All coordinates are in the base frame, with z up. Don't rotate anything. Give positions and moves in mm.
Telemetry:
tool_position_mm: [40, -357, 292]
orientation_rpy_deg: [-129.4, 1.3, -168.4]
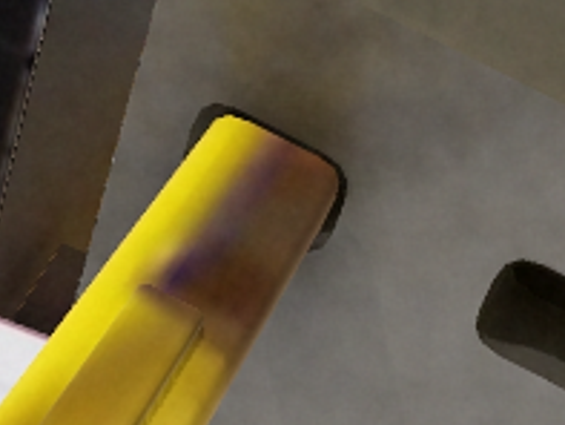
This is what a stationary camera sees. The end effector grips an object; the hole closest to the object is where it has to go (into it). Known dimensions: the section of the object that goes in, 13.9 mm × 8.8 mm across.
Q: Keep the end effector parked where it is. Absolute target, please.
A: [40, -357, 292]
